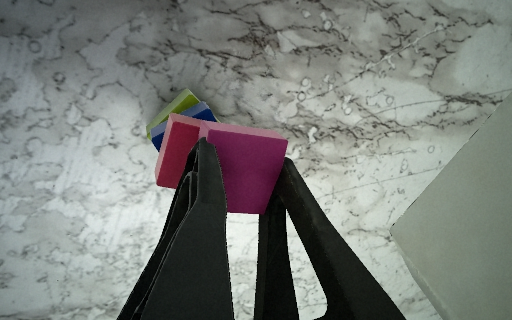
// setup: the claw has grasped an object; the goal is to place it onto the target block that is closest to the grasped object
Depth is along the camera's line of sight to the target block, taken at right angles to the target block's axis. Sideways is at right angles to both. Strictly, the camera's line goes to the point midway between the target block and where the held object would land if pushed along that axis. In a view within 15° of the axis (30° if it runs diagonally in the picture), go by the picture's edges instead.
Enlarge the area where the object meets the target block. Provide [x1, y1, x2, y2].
[70, 30, 300, 260]
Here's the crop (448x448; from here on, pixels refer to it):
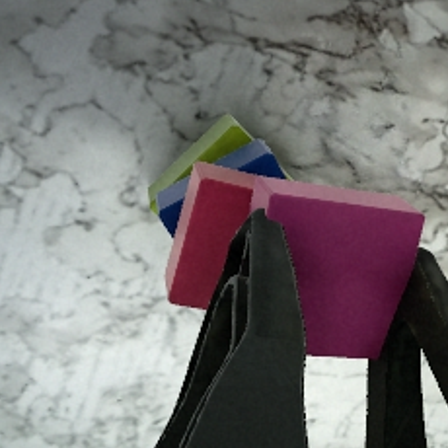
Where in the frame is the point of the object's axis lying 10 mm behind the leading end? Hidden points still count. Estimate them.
(329, 275)
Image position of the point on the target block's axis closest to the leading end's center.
(266, 287)
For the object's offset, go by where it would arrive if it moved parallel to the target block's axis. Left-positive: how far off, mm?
-11.3 mm
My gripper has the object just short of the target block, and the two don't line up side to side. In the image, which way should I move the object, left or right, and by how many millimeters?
Left, 11.3 mm
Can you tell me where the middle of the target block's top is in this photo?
(252, 257)
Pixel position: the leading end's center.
(315, 257)
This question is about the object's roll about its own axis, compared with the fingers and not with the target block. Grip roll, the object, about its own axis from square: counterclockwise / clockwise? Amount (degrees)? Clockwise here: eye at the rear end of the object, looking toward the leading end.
Counterclockwise, 7°
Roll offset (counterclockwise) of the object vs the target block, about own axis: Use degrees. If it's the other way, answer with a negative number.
6
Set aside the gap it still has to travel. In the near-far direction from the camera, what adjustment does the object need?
Move it farther from the camera.
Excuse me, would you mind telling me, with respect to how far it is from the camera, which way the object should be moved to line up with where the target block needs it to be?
Farther from the camera
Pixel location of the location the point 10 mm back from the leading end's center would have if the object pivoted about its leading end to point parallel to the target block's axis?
(328, 277)
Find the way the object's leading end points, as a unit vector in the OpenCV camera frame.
[-0.32, -0.32, 0.89]
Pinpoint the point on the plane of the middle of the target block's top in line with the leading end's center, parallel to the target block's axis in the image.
(297, 229)
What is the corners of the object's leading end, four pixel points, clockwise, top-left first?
(255, 174), (399, 195), (368, 331), (229, 321)
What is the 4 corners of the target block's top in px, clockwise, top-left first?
(201, 176), (337, 209), (298, 327), (166, 305)
